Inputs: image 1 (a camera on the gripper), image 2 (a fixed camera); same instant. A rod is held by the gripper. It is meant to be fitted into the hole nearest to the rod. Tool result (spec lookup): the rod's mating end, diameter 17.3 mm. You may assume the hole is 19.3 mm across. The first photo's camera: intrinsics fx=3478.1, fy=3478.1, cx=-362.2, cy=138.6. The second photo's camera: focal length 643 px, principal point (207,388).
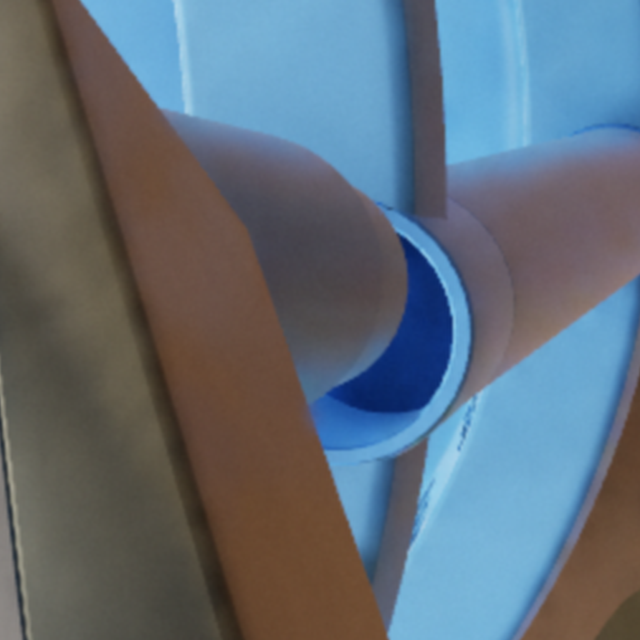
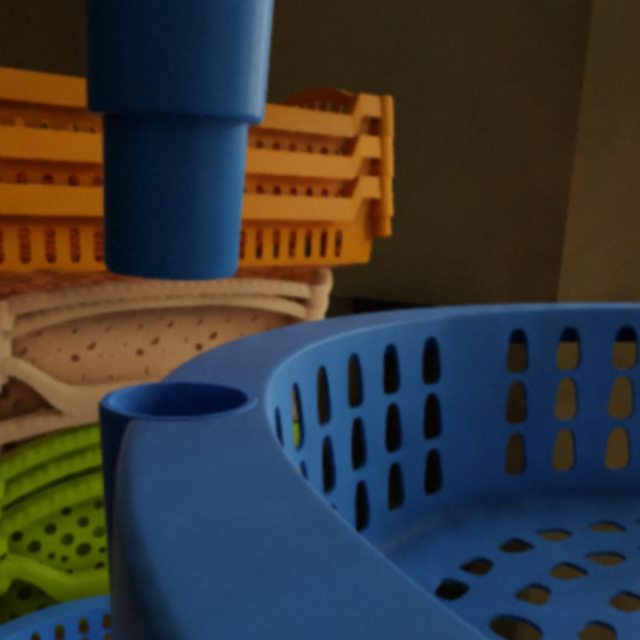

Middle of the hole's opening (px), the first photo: (333,330)
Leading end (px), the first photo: (299,282)
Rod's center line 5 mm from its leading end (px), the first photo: (283,280)
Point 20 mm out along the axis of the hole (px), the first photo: (288,351)
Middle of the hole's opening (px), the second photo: (178,397)
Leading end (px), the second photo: (170,270)
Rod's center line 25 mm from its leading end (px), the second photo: (178,55)
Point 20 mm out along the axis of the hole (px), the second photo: (176,256)
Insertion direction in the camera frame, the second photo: [0.00, 0.97, 0.23]
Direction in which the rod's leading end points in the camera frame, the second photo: [-0.05, 0.95, 0.31]
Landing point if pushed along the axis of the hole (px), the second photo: (173,407)
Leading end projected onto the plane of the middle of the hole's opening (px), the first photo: (340,266)

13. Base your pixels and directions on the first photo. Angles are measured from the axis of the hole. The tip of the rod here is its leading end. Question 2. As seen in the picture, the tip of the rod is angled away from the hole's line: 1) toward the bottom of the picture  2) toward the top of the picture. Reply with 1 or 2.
1

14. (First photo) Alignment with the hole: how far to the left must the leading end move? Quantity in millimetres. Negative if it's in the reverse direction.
+1

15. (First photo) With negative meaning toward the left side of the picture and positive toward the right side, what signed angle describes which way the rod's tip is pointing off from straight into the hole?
+3°

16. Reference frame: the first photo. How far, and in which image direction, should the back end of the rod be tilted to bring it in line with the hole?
3° to the right

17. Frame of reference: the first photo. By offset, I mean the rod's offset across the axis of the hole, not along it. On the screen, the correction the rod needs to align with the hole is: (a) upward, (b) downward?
(b) downward
